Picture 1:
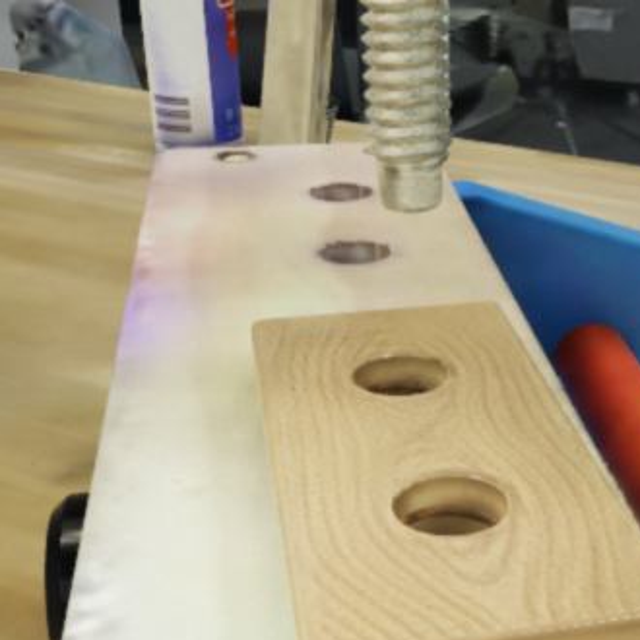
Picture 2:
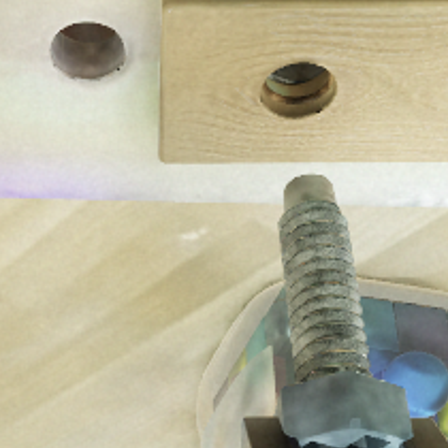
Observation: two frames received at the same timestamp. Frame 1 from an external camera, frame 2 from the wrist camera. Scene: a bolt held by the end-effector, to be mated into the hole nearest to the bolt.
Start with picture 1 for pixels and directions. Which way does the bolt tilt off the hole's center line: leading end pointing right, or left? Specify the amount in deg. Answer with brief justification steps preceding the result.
Leading end at (411, 204)
20 mm back along its center line: (406, 57)
If it were straight, that would be at (408, 57)
The difference has a component of 2.0 px left
At about 7.76 px/mm, that's 2.0 / 7.76 = 0.3 mm
Its back end leans asin(0.3 / 20) = 1° that way, so its leading end points right
Answer: right, 1°

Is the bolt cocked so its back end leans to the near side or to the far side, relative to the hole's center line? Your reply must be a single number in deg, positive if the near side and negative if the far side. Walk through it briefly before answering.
Leading end at (411, 204)
20 mm back along its center line: (406, 57)
If it were straight, that would be at (408, 57)
The difference has a component of 0.7 px to the near side
At about 1.57 px/mm, that's 0.7 / 1.57 = 0.4 mm
Its back end leans asin(0.4 / 20) = 1° that way, so its leading end points to the far side
Answer: 1

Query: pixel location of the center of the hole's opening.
(401, 374)

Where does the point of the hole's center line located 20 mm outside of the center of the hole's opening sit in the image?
(397, 242)

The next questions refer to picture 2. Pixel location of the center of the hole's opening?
(298, 91)

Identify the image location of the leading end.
(307, 188)

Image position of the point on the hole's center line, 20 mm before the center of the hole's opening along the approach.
(307, 174)

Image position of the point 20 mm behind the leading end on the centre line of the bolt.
(320, 284)

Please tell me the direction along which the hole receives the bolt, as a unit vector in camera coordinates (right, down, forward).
[0.02, -0.83, 0.56]

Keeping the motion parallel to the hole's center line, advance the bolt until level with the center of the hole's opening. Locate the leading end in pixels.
(296, 82)

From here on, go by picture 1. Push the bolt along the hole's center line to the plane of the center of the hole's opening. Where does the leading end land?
(415, 370)
